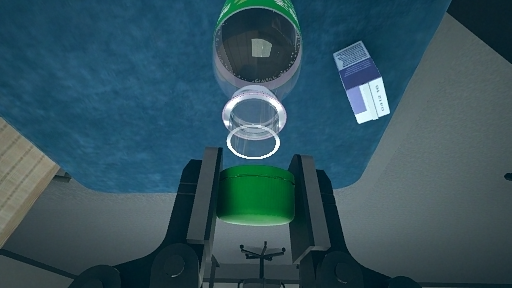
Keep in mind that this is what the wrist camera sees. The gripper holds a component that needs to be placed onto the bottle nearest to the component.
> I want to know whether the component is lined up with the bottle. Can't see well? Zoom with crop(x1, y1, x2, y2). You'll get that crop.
crop(160, 100, 310, 250)
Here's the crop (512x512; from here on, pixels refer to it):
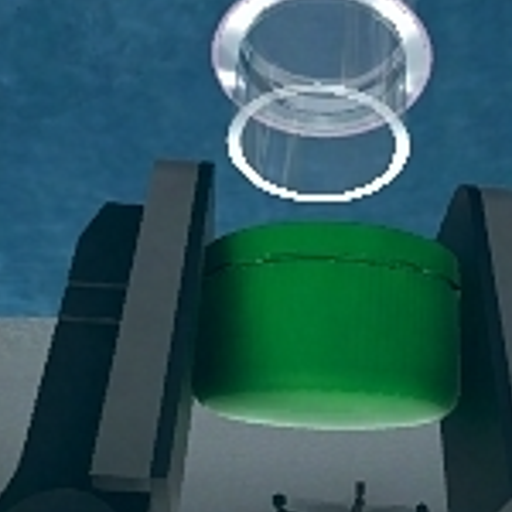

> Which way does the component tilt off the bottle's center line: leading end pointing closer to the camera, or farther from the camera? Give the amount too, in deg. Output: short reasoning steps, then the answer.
If it were straight, the component would be seen about 58° from end-on
It's seen about 73° from end-on
Its back end leans 73 - 58 = 15° farther from the camera, so its leading end points closer to the camera
Answer: 15 degrees closer

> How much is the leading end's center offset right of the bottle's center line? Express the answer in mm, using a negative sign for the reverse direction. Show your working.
Leading end at (329, 265), bottle at (317, 147)
Gap along the axis ≈ 19.9 mm
Pushed straight on, it lands at (333, 140)
Its miss has a component of 14.9 px right
Scale that way ≈ 7.29 px/mm
Offset = 14.9 / 7.29 = 2.0 mm
Answer: 2.0

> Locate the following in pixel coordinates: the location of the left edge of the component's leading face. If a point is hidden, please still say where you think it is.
(202, 260)

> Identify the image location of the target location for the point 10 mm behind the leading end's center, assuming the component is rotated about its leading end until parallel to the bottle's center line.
(327, 341)

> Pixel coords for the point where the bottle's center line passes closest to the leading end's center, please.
(312, 271)

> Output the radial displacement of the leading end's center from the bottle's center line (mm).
2.6
